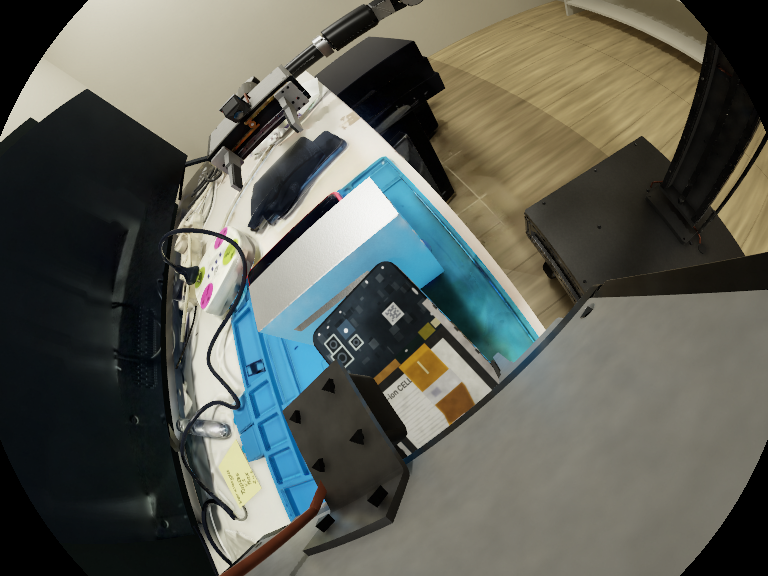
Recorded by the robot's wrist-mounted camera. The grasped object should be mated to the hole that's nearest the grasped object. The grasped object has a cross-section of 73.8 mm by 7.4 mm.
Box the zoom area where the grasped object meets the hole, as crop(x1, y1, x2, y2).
crop(190, 60, 600, 470)
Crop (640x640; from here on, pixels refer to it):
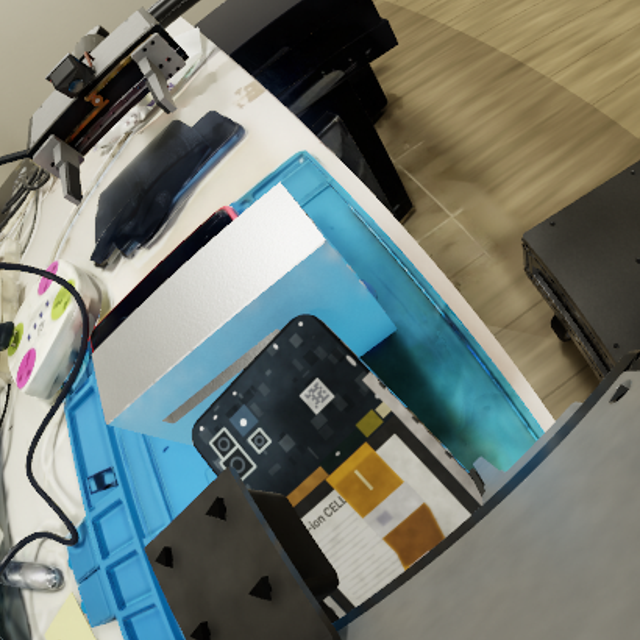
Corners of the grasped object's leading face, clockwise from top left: [297, 312], [303, 316], [198, 427], [189, 427]
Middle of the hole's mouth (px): [220, 380]
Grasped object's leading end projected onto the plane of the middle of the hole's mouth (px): [229, 341]

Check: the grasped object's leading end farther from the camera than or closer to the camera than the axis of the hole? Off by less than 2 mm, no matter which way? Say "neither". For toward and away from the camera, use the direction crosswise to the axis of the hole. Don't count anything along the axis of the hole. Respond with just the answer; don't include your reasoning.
Closer

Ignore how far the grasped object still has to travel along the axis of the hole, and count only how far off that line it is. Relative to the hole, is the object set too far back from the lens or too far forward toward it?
Too far forward toward the lens, 25 mm.
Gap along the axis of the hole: 18 mm
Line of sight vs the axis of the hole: 57°

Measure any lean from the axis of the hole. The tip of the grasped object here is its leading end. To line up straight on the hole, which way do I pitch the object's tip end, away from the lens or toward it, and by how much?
Away from the lens, 10°

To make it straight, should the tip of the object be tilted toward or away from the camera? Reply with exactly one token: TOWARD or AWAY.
AWAY
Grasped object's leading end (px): [244, 373]
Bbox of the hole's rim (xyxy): [161, 328, 286, 424]
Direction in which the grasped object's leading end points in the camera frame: [-0.65, -0.69, 0.31]

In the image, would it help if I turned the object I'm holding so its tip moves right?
Yes

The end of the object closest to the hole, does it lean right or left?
It leans left.
